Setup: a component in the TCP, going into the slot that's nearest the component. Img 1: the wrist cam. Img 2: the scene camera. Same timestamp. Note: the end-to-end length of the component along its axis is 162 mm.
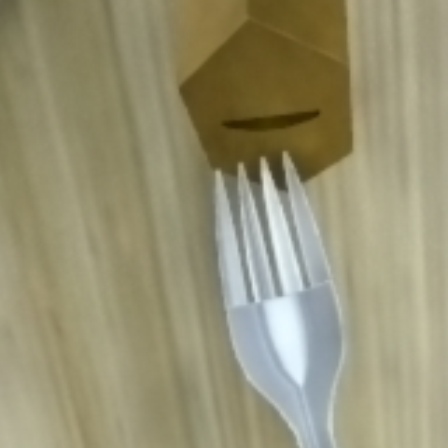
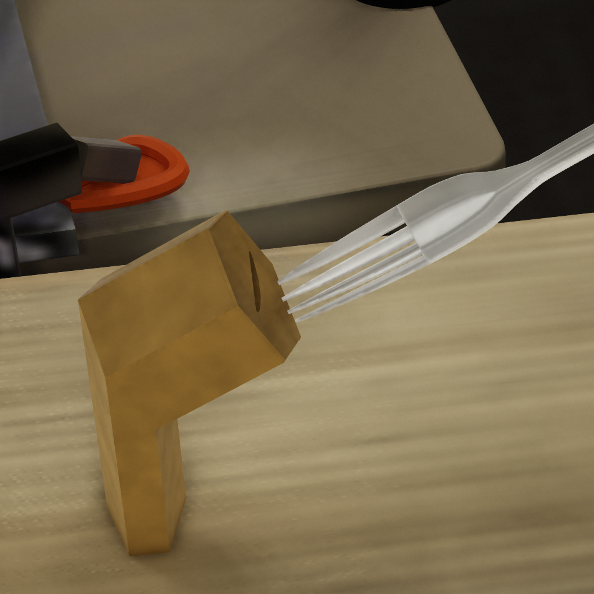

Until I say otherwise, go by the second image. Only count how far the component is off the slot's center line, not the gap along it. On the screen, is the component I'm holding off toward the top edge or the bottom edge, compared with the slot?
bottom
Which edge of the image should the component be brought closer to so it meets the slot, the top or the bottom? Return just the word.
top
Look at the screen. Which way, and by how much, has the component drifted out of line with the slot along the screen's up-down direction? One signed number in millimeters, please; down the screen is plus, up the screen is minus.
+7.7 mm
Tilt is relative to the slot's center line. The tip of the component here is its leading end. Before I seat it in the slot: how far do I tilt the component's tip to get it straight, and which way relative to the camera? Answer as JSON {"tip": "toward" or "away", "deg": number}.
{"tip": "away", "deg": 13.0}
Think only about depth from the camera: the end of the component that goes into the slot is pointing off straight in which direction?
Toward the camera
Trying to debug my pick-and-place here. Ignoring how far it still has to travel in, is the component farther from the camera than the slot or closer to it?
Closer
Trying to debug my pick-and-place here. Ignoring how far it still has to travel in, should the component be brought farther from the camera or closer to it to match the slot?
Farther
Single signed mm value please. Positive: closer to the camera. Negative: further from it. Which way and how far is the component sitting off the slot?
2.1
